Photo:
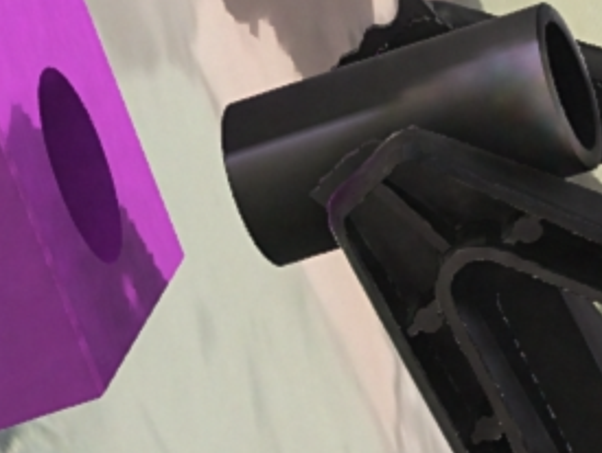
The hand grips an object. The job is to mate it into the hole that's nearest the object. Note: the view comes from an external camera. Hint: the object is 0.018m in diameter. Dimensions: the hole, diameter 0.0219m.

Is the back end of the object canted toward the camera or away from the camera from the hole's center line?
Toward
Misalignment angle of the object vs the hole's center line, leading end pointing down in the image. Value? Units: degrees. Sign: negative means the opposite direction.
-1
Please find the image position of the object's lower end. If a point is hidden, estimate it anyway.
(254, 185)
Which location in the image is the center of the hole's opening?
(80, 165)
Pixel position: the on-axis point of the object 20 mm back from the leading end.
(430, 129)
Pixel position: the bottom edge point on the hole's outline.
(113, 264)
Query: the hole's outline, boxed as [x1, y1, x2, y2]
[38, 66, 121, 264]
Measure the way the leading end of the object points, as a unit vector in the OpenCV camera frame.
[-0.90, 0.29, 0.33]
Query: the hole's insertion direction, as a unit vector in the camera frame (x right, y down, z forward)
[-0.91, 0.30, 0.28]
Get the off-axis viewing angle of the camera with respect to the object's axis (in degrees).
73
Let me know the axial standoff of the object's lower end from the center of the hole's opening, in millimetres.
18
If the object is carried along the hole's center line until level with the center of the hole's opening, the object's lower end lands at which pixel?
(99, 236)
